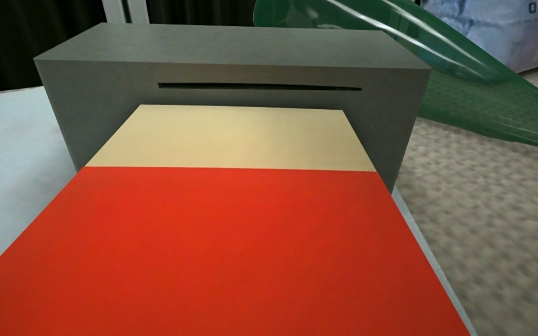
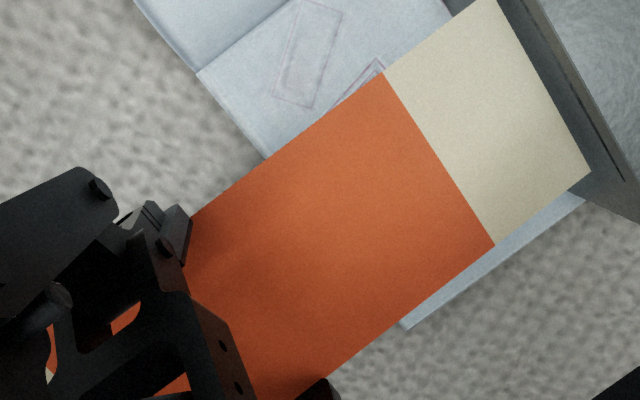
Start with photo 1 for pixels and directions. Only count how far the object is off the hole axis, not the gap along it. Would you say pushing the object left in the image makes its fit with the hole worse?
Yes
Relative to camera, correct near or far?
Near
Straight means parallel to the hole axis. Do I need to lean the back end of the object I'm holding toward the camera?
No.
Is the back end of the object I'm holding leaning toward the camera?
Yes.
